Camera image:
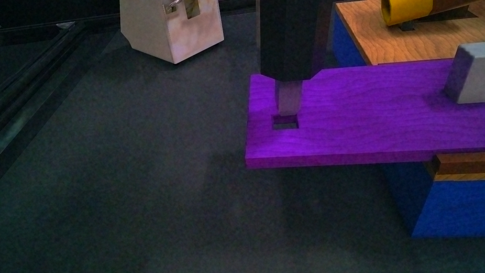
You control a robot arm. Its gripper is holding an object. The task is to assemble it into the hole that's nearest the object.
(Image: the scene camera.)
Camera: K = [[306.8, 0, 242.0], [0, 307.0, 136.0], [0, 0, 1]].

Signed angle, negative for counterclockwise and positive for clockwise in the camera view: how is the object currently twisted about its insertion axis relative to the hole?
-9°

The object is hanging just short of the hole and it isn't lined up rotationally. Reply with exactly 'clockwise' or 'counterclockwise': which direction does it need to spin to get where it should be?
clockwise

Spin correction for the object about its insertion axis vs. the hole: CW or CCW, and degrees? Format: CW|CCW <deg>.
CW 9

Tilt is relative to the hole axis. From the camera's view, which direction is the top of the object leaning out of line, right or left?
Right

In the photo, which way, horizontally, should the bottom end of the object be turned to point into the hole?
Right

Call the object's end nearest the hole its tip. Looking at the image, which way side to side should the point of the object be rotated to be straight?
Right

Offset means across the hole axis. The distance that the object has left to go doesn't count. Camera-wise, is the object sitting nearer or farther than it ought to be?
farther

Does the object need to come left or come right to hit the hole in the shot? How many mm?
Left, 0.9 mm

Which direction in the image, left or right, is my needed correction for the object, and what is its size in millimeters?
Left, 0.9 mm

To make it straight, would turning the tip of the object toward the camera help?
Yes

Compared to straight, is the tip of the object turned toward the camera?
No
